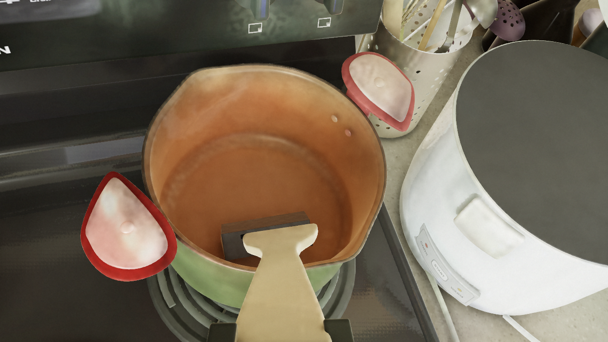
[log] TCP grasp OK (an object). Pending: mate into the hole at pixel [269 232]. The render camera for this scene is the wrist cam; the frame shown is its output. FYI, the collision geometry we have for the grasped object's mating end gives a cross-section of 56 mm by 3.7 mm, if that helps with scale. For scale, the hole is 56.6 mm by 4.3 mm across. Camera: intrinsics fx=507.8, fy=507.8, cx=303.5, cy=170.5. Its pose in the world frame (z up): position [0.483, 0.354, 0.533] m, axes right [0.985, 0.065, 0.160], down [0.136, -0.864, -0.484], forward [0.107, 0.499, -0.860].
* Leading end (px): (280, 229)
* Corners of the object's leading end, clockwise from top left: (250, 232), (310, 223), (310, 226), (251, 235)
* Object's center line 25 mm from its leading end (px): (280, 233)
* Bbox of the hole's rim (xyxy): [240, 225, 299, 239]
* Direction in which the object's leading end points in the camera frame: [-0.04, -0.01, 1.00]

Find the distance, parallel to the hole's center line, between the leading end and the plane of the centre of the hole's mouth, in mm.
Unclear from this far: probably 55 to 105 mm. A closer look would settle it.
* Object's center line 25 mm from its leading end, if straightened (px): (284, 238)
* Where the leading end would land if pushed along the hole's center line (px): (271, 205)

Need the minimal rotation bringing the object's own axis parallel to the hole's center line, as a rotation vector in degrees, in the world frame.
[8, 6, 4]

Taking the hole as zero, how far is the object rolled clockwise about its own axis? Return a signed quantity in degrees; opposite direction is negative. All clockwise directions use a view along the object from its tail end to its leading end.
0

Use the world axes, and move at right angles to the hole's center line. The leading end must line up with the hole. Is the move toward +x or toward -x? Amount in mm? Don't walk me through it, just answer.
2.4 mm +x

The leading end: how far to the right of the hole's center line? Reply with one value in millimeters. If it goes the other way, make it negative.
9.7

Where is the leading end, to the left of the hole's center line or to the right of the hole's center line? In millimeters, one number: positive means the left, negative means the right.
-9.7

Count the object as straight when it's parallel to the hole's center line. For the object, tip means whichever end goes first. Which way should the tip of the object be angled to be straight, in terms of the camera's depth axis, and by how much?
Toward the camera, 10°

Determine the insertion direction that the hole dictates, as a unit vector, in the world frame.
[-0.07, 0.61, -0.79]

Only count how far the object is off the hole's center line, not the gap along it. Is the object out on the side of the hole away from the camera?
No

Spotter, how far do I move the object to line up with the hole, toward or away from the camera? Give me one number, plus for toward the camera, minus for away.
-24.7 mm

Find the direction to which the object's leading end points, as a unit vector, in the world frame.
[0.07, 0.50, -0.86]
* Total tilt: 11 degrees
